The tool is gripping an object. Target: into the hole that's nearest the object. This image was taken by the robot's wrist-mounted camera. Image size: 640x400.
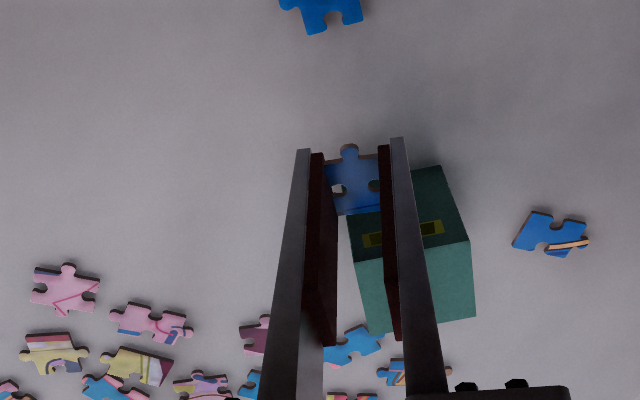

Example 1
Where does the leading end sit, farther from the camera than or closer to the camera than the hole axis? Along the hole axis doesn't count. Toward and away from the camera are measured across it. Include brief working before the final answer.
Leading end at (362, 211), hole at (402, 233)
Gap along the axis ≈ 8.0 mm
Pushed straight in, it lands at (367, 233)
Its miss has a component of 6.2 px farther from the camera
Scale that way ≈ 2.42 px/mm
Offset = 6.2 / 2.42 = 2.6 mm
=> Farther

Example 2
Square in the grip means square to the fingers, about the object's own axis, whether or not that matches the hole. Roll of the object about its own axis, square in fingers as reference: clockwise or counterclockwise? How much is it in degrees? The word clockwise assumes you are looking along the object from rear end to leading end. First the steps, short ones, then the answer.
Across its leading end, its midline runs from (335, 214) to (390, 207)
Square in the fingers, that would run from (335, 214) to (390, 208)
So it's rolled about 2° counterclockwise
=> Counterclockwise, 2 degrees

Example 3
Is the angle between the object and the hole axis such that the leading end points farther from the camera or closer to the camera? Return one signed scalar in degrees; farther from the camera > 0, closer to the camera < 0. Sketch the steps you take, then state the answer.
If it were straight, the object would be seen about 51° from end-on
It's seen about 40° from end-on
Its rear end leans 51 - 40 = 11° closer to the camera, so its leading end points farther from the camera
=> 11

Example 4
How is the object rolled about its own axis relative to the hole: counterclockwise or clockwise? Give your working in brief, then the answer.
Across its leading end, its midline runs from (335, 214) to (390, 207)
Matched to the hole, that would run from (335, 216) to (390, 205)
So it's rolled about 6° clockwise
=> Clockwise

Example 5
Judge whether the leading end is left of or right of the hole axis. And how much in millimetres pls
Left, 9.4 mm

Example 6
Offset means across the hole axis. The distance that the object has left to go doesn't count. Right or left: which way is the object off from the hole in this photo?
It's off to the left.
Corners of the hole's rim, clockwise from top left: (368, 234), (433, 221), (437, 232), (371, 245)
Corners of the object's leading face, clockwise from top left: (335, 212), (390, 205), (390, 209), (335, 216)
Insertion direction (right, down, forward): [0.19, 0.78, 0.60]
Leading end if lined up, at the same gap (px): (399, 210)
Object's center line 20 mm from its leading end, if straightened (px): (350, 149)
